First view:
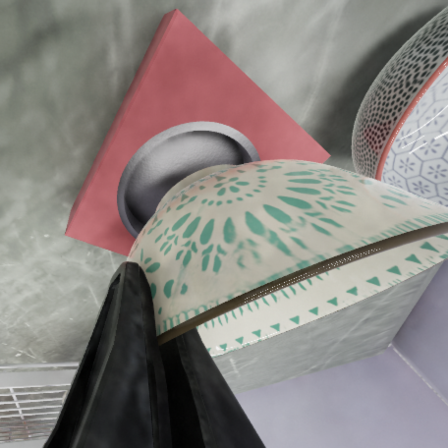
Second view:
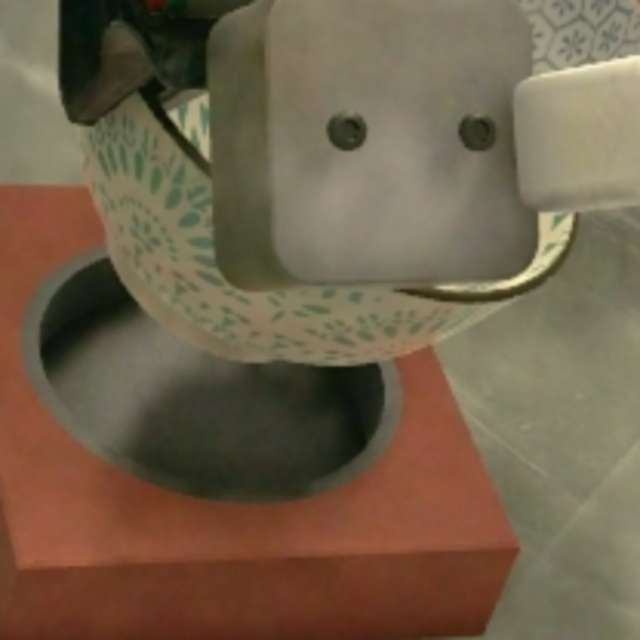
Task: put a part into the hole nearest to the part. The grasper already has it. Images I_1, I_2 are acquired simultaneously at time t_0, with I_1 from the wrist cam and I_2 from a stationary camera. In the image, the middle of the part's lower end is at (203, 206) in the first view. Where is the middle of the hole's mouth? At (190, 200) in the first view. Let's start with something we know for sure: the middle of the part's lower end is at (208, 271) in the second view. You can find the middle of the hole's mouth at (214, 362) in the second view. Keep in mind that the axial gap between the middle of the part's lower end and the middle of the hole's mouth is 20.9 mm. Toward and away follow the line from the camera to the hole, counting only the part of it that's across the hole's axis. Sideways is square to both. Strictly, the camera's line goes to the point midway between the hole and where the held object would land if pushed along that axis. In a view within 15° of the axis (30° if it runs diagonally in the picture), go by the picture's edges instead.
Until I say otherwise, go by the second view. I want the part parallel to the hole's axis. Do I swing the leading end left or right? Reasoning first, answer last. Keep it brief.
Leading end at (208, 271)
10 mm back along its center line: (230, 242)
If it were straight, that would be at (218, 237)
The difference has a component of 13.1 px right
At about 4.51 px/mm, that's 13.1 / 4.51 = 2.9 mm
Its back end leans asin(2.9 / 10) = 17° that way, so its leading end points left
Final answer: right
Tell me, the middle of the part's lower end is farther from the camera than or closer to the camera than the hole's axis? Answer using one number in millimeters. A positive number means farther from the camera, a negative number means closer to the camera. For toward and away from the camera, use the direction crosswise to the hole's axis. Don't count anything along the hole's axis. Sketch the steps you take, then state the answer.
The second view: leading end at (208, 271), hole at (214, 362)
The first view: leading end at (203, 206), hole at (190, 200)
Let g be the gap along the axis, d the offset away from the second view's camera, and s the offset to the right in the second view
s ≈ -7.0 mm
In the second view it looks 19.1 mm out along the axis: 0.76 g + 0.65 d + 0.01 s = 19.1
In the first view it looks 4.3 mm across the axis (right is positive): 0.99 d + 0.1 s = 4.3
Solving: g = 20.9 mm, d = 5.1 mm
Final answer: +5.1
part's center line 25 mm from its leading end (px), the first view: (224, 245)
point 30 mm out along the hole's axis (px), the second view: (243, 263)
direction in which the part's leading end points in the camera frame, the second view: [-0.53, 0.65, 0.55]
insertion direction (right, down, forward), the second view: [-0.26, 0.76, 0.60]
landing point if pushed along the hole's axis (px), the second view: (188, 339)
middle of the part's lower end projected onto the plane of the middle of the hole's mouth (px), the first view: (192, 187)
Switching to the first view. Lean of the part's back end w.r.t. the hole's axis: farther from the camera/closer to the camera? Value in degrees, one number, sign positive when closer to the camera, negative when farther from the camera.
-17
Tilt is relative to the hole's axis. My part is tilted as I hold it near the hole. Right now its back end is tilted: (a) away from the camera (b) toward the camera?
a
